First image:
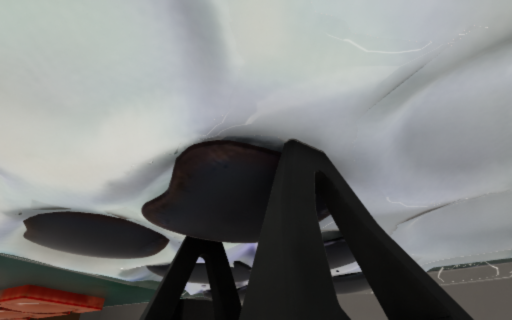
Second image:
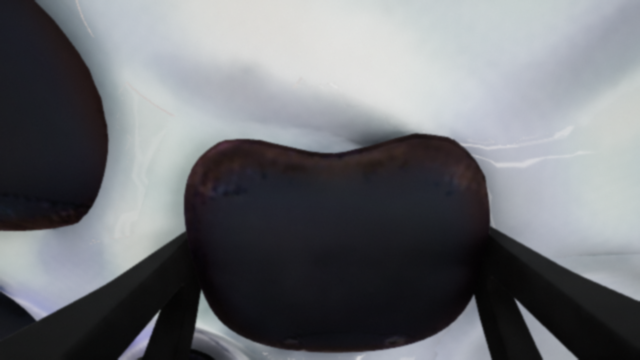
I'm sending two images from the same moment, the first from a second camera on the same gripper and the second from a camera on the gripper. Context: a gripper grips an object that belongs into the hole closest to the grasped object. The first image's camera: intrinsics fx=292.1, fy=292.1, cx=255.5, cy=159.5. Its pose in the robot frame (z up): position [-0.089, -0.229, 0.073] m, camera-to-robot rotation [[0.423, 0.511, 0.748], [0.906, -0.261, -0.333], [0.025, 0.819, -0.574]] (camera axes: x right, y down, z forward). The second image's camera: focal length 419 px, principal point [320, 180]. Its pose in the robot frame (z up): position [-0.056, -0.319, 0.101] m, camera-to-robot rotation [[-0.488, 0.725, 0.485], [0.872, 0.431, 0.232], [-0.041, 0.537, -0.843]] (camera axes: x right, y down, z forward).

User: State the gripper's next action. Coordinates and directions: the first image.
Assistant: Shift the object 4 mm right and 9 mm away from the camera. Then push it straight in.

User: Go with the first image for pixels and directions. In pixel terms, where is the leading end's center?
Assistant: [241, 202]

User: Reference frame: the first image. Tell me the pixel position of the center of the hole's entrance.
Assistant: [249, 203]

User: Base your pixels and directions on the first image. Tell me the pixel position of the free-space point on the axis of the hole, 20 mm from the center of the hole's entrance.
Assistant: [250, 246]

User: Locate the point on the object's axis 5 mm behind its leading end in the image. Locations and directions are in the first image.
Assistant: [241, 213]

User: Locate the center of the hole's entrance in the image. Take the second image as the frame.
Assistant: [315, 264]

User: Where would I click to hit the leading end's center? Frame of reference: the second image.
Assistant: [333, 253]

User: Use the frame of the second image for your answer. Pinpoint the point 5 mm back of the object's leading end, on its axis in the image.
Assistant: [333, 266]

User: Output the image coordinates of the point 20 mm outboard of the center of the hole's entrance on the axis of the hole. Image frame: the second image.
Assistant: [310, 321]

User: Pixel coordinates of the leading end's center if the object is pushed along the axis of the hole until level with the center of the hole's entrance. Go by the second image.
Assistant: [334, 243]

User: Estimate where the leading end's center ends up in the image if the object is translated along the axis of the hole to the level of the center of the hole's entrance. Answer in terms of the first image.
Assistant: [241, 194]
